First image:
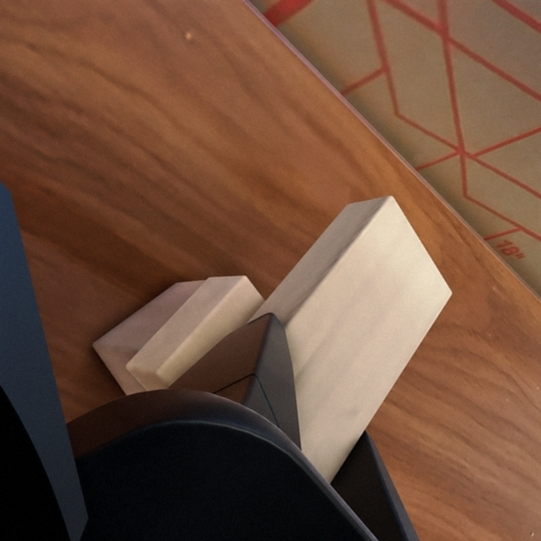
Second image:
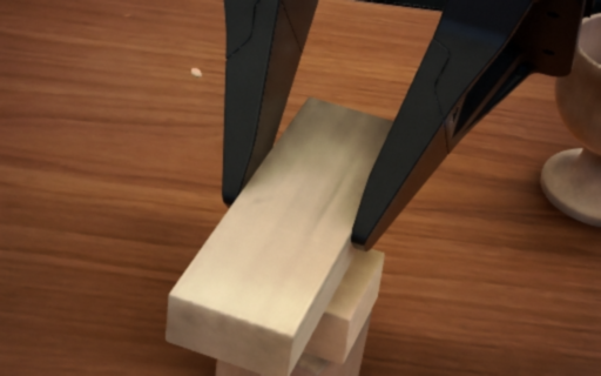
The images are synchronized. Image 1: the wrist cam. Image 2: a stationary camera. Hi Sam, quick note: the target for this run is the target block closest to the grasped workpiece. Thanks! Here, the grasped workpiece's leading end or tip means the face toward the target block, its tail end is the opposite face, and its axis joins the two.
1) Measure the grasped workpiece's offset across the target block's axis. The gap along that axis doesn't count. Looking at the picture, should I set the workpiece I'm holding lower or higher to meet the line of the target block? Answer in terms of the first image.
higher
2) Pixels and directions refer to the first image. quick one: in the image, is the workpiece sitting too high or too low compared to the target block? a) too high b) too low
b
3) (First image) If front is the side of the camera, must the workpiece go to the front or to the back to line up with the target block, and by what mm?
To the front, 4.4 mm.
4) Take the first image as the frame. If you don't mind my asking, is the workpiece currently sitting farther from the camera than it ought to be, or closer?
farther
